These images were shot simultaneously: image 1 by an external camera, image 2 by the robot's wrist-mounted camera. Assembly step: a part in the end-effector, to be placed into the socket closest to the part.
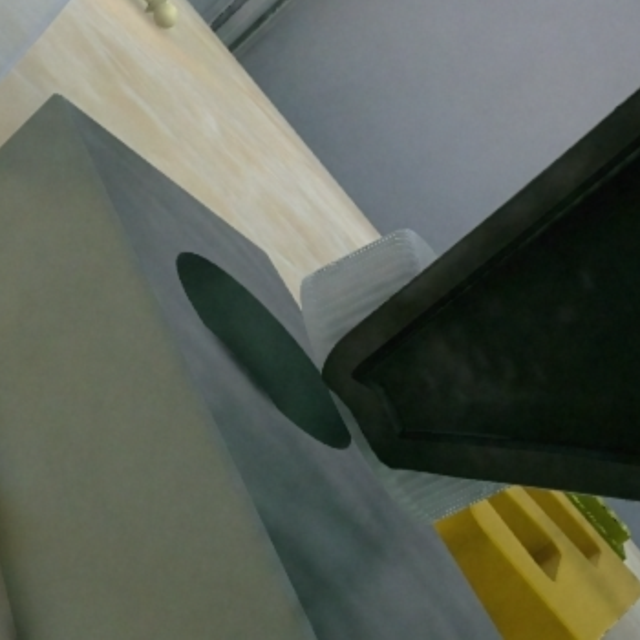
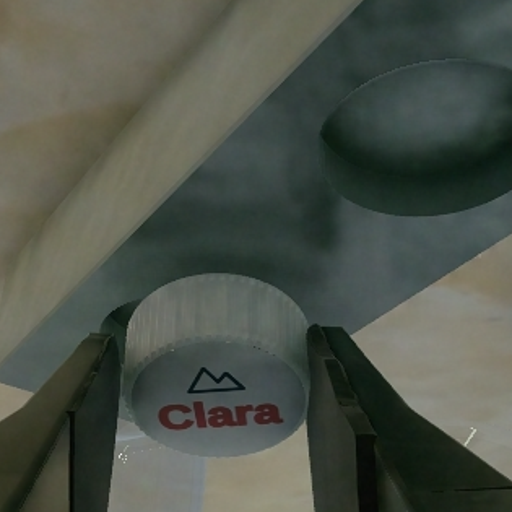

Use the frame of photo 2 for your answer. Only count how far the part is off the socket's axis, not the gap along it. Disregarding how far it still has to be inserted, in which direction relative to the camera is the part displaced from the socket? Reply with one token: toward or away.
toward

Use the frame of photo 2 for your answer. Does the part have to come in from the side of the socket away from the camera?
No

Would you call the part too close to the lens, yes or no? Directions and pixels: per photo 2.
Yes

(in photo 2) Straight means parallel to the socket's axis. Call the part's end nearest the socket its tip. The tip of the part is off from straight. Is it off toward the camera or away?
away

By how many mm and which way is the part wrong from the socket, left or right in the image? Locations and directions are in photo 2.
6 mm right

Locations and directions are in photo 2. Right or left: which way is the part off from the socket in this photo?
It's off to the right.
